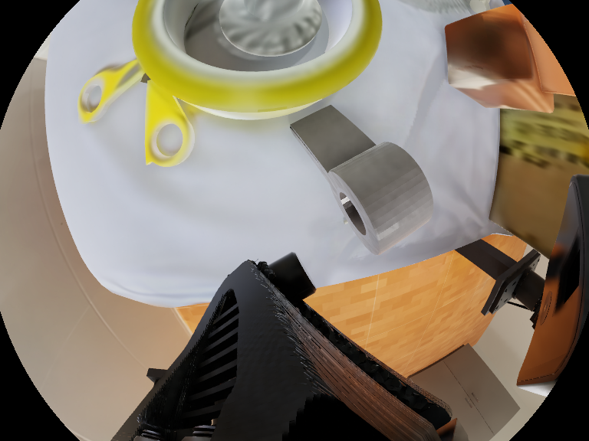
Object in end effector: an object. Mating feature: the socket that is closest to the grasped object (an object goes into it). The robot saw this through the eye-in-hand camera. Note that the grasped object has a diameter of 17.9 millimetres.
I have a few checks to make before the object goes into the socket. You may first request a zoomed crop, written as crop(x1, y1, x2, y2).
crop(230, 160, 450, 380)
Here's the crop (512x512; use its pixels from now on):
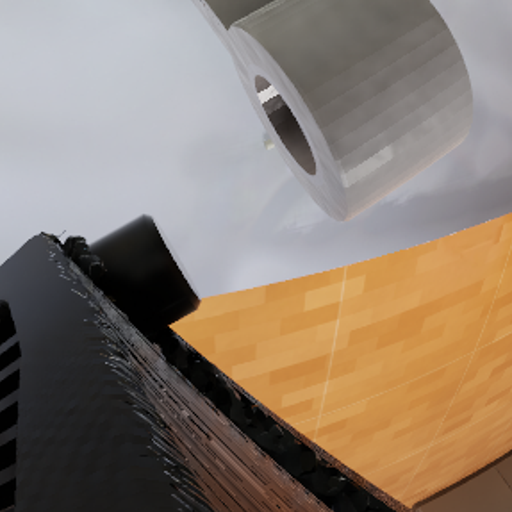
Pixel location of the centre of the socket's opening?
[284, 125]
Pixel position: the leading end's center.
[176, 257]
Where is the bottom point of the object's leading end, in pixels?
[204, 305]
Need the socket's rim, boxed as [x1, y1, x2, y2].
[254, 74, 316, 175]
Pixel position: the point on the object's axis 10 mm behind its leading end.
[123, 287]
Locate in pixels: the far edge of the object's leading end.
[177, 253]
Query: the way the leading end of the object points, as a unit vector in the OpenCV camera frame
[0.86, -0.50, 0.02]
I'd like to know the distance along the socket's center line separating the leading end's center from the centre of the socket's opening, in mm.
26.8
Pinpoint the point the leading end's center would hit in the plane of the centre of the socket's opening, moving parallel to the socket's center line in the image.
[319, 174]
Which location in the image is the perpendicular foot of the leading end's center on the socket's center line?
[149, 204]
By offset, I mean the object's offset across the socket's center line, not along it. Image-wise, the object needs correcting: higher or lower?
Higher
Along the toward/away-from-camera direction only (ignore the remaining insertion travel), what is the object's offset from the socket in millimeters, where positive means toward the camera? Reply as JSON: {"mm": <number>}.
{"mm": 4.1}
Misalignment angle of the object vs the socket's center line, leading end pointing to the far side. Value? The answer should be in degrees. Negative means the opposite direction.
+3.5
